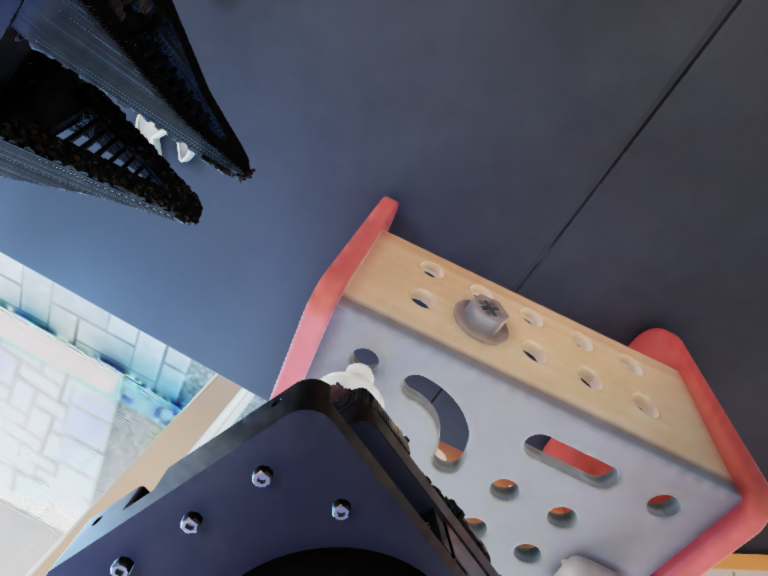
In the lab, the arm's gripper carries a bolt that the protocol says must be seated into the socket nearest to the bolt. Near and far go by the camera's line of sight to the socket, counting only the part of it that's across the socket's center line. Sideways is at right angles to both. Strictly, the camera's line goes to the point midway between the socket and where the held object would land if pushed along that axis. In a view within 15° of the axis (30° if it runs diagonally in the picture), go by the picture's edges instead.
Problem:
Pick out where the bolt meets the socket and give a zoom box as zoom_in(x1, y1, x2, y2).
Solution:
zoom_in(320, 310, 420, 410)
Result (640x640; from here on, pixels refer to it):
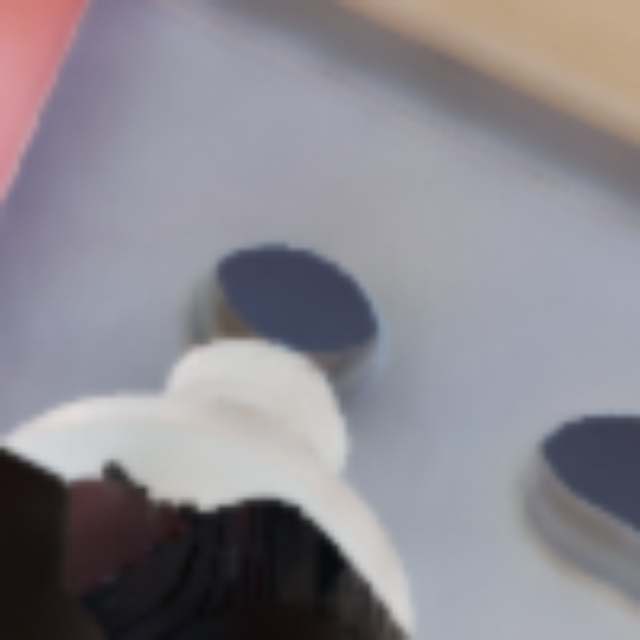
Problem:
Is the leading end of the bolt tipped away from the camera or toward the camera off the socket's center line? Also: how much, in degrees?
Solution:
Toward, 0.8°
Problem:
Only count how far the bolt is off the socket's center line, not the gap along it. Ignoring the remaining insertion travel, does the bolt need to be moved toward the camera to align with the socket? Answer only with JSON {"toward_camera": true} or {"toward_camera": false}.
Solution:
{"toward_camera": true}
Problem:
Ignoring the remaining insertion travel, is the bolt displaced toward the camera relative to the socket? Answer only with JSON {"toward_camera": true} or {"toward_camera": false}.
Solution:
{"toward_camera": false}
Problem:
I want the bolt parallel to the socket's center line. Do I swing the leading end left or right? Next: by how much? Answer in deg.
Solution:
Left, 0.7°
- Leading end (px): (257, 402)
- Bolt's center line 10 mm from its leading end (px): (223, 478)
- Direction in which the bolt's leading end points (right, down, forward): [0.20, -0.39, 0.90]
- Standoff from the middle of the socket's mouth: 3.6 mm
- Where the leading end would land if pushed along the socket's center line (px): (267, 377)
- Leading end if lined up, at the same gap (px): (273, 357)
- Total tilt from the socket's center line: 1.1°
